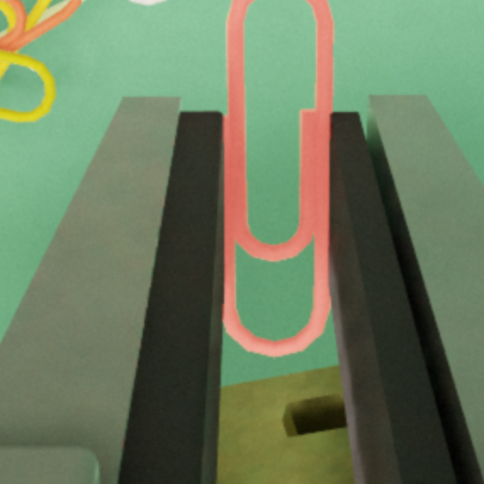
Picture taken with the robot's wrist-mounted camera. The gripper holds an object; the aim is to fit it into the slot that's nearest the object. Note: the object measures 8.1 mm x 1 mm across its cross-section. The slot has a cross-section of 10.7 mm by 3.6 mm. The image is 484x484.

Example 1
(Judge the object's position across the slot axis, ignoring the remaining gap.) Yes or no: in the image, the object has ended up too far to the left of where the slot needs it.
Yes
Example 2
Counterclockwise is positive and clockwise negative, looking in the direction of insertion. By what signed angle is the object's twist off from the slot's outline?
+3°
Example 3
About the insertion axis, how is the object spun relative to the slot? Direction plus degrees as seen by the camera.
CCW 3°
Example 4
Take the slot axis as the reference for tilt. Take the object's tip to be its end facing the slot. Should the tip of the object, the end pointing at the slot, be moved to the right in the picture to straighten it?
Yes
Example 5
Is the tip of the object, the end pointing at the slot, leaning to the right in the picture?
No
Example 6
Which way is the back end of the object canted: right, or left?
It's canted right.
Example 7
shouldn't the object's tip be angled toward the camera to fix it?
no
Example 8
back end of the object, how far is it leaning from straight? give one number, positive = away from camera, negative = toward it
+15°
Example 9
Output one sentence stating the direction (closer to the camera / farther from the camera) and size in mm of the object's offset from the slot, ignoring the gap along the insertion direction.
The object is 0.8 mm farther from the camera.
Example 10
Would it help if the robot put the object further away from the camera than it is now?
No
